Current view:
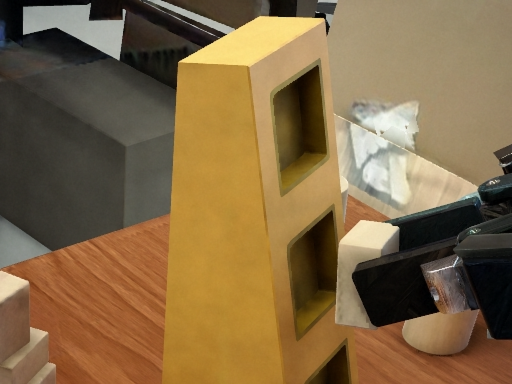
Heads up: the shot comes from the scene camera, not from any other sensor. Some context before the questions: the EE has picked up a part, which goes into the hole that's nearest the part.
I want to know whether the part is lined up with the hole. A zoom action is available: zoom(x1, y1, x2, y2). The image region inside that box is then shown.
zoom(170, 124, 430, 384)
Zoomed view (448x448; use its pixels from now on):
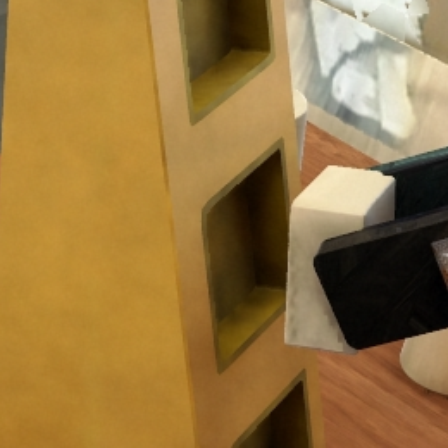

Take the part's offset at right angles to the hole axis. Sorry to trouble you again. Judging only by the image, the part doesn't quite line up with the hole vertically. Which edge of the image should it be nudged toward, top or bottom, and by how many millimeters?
Bottom, 1.5 mm

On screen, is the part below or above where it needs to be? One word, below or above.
above

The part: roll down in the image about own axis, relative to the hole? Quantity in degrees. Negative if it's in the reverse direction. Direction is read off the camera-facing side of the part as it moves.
-10

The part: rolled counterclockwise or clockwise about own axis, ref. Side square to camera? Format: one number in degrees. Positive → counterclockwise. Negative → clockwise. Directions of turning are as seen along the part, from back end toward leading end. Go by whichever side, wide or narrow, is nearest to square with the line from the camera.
18

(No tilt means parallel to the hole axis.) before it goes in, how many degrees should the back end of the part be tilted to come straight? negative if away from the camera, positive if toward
+12°

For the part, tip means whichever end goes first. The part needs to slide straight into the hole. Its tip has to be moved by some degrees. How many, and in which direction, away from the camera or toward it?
12 degrees, away from the camera.
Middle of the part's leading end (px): (305, 253)
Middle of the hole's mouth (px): (251, 254)
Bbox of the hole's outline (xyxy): [204, 147, 294, 364]
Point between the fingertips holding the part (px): (352, 258)
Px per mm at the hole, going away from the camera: 2.2
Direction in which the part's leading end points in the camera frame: [-0.95, -0.10, 0.30]
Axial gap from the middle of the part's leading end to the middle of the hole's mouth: 13.2 mm
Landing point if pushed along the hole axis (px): (246, 246)
